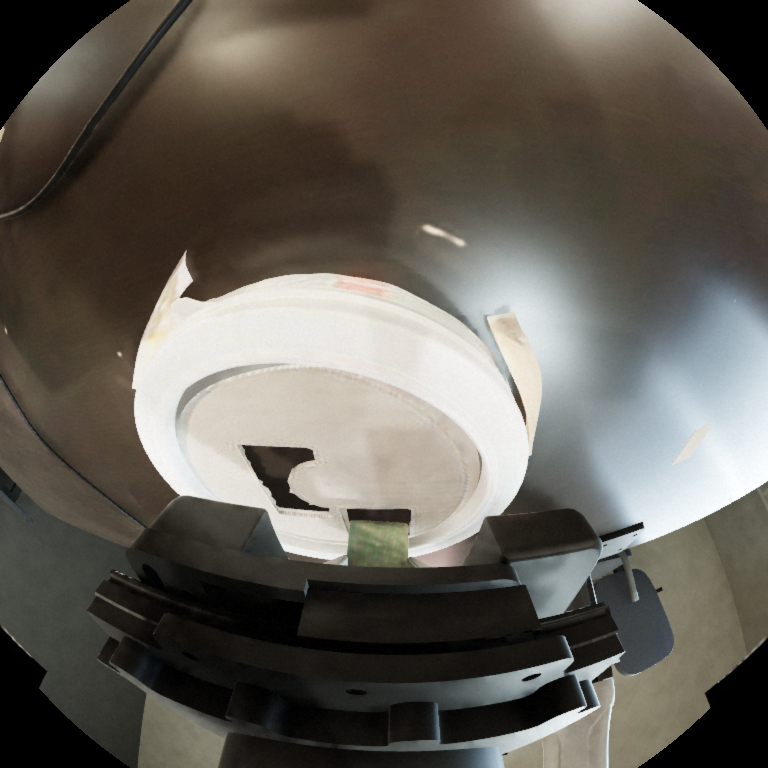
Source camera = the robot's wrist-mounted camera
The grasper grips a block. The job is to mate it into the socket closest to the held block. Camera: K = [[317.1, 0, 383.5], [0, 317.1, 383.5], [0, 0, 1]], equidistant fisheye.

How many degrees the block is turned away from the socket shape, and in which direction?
7° clockwise

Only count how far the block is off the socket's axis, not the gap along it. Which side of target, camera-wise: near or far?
Far.

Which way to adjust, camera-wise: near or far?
Near.

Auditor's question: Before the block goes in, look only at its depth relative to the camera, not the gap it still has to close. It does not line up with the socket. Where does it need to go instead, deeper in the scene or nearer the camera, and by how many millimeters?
Nearer the camera, 3.7 mm
